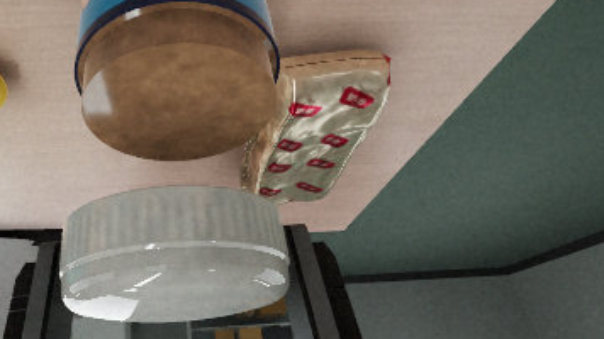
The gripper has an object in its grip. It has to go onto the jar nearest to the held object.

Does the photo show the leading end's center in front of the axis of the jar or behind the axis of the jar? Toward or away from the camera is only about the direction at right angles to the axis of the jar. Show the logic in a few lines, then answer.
Leading end at [172, 228], jar at [179, 114]
Gap along the axis ≈ 30.5 mm
Pushed straight on, it lands at [169, 149]
Its miss has a component of 34.5 px away from the viewer
Scale that way ≈ 1.58 px/mm
Offset = 34.5 / 1.58 = 21.8 mm
Answer: Behind

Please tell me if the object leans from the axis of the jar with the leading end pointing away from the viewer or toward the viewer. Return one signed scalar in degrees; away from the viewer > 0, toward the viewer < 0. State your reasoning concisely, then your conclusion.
If it were straight, the object would be seen about 70° from end-on
It's seen about 71° from end-on
Its rear end leans 71 - 70 = 1° away from the viewer, so its leading end points toward the viewer
Answer: -1

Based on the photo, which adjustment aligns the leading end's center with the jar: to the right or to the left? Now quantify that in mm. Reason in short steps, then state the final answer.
Leading end at [172, 228], jar at [179, 114]
Gap along the axis ≈ 30.5 mm
Pushed straight on, it lands at [169, 149]
Its miss has a component of 12.2 px to the left
Scale that way ≈ 2.89 px/mm
Offset = 12.2 / 2.89 = 4.2 mm
Answer: 4.2 mm right

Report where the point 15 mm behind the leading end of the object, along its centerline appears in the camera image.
[175, 275]

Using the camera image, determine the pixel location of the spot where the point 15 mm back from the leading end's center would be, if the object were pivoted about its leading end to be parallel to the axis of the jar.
[174, 275]

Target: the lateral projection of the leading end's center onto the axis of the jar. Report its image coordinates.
[185, 202]

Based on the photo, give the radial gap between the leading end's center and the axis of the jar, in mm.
22.2
